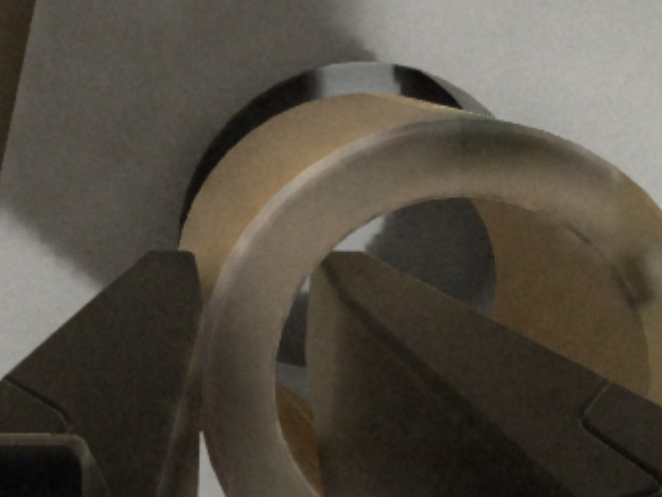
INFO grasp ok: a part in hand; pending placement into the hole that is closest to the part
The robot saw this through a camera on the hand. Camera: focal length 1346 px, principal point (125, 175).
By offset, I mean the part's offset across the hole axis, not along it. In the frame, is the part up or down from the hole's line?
It's down from the line in the frame.

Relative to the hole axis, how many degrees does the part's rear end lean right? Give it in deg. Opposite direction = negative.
-1

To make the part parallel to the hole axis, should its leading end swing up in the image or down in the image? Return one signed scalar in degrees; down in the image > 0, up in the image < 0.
-4

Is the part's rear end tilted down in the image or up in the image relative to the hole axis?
up
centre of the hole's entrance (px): (359, 243)
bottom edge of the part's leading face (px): (359, 465)
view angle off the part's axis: 15 deg
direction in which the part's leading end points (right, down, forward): [-0.01, -0.11, 0.99]
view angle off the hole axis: 17 deg
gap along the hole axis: 11.5 mm
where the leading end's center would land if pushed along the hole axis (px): (344, 256)
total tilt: 4 deg
